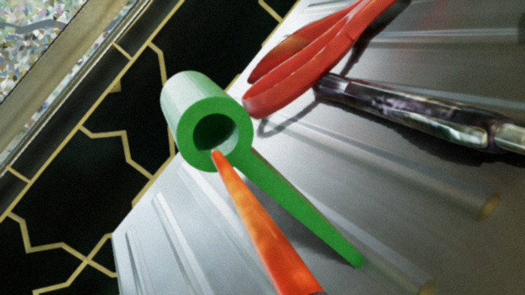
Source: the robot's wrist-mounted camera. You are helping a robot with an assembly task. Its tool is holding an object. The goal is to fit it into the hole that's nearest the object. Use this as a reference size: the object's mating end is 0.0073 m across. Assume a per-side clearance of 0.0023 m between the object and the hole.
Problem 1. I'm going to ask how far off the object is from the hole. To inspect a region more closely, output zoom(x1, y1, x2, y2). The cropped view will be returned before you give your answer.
zoom(120, 60, 290, 230)
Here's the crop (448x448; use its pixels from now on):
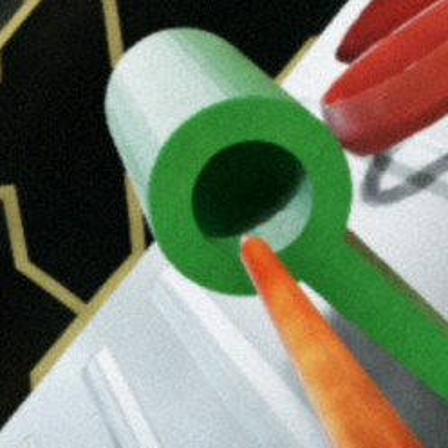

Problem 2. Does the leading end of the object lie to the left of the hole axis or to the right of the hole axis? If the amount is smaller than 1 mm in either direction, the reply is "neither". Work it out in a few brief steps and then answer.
Leading end at [242, 232], hole at [253, 199]
Gap along the axis ≈ 1.4 mm
Pushed straight in, it lands at [239, 228]
Its miss has a component of 14.3 px to the left
Scale that way ≈ 10.26 px/mm
Offset = 14.3 / 10.26 = 1.4 mm
Final answer: Left

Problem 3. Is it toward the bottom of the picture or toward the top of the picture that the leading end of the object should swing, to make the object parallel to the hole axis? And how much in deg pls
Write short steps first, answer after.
Leading end at [242, 232]
20 mm back along its center line: [327, 370]
If it were straight, that would be at [286, 301]
The difference has a component of 80.9 px toward the bottom of the picture
At about 11.16 px/mm, that's 80.9 / 11.16 = 7.2 mm
Its back end leans asin(7.2 / 20) = 21° that way, so its leading end points toward the top of the picture
Final answer: Down, 21°

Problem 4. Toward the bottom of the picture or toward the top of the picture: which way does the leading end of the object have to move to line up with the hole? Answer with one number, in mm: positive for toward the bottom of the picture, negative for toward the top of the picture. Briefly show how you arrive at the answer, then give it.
Leading end at [242, 232], hole at [253, 199]
Gap along the axis ≈ 1.4 mm
Pushed straight in, it lands at [239, 228]
Its miss has a component of 27.3 px toward the bottom of the picture
Scale that way ≈ 9.91 px/mm
Offset = 27.3 / 9.91 = 2.8 mm
Final answer: -2.8

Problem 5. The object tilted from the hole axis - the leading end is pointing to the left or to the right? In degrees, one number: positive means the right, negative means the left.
-11

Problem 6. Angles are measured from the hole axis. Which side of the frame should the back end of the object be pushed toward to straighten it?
Left
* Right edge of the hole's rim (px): [313, 195]
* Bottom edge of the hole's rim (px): [254, 258]
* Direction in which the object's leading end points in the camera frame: [-0.44, -0.59, 0.68]
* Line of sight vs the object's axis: 44°
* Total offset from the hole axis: 3.1 mm
